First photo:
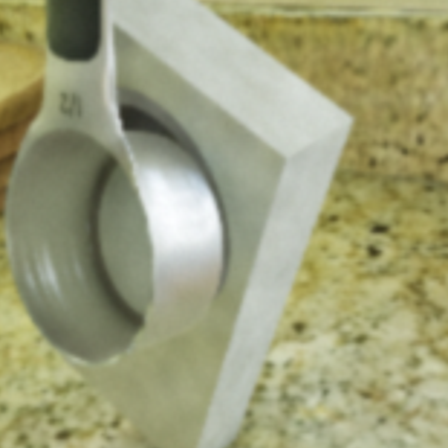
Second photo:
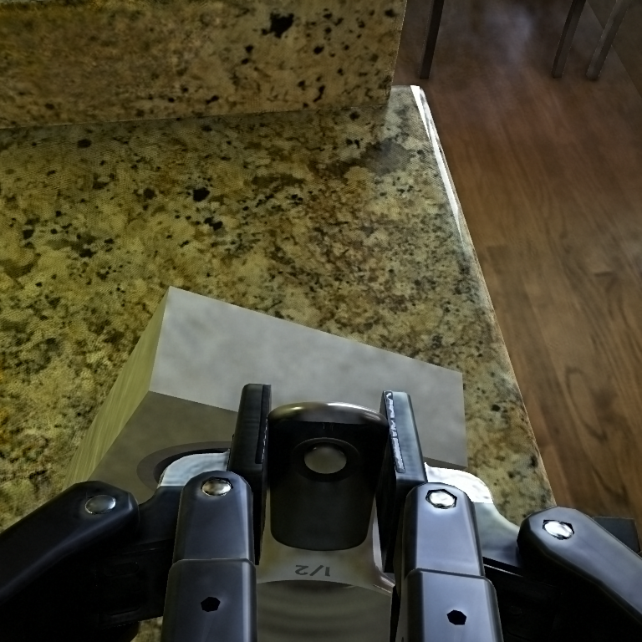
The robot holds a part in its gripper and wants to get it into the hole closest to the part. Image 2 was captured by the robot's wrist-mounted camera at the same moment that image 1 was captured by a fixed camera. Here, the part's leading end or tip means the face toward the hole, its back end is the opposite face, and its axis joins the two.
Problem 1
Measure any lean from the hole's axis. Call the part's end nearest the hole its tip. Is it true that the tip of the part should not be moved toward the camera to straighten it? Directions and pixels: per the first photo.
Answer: No

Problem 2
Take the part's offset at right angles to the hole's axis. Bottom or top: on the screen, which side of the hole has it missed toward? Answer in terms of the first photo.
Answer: bottom

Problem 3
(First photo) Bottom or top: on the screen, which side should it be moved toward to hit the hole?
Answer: top

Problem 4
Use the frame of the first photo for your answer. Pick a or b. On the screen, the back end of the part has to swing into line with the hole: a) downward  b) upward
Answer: a

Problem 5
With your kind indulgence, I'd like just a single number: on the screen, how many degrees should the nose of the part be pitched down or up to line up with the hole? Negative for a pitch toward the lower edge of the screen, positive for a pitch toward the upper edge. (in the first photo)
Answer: +15°

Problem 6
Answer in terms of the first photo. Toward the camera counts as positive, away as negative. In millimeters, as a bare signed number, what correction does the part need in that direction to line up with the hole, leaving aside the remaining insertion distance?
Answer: -18.5

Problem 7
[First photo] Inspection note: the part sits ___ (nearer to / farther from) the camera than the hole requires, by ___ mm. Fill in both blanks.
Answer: Nearer to, 18.5 mm

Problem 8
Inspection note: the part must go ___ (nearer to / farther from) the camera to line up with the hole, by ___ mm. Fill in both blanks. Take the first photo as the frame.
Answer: Farther from, 18.5 mm
